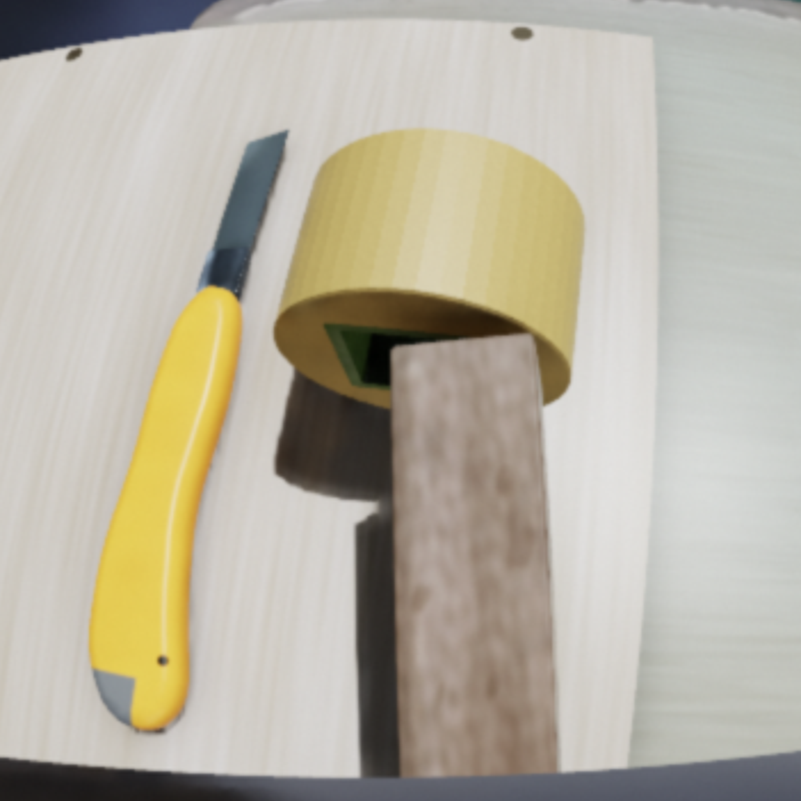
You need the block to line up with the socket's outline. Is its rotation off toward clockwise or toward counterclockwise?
It's off toward counterclockwise.
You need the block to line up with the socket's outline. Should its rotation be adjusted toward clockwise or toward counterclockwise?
It should be adjusted toward clockwise.
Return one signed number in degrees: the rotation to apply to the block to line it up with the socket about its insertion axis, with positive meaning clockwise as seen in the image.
6
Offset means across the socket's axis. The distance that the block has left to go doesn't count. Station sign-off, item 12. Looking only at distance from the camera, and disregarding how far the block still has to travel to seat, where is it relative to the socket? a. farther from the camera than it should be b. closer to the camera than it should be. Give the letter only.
b
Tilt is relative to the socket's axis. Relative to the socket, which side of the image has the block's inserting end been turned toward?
Left
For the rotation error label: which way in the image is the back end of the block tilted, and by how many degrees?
Right, 10°
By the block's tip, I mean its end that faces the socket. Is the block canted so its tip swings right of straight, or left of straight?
Left
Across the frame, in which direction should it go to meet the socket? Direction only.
left
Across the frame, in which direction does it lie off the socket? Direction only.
right
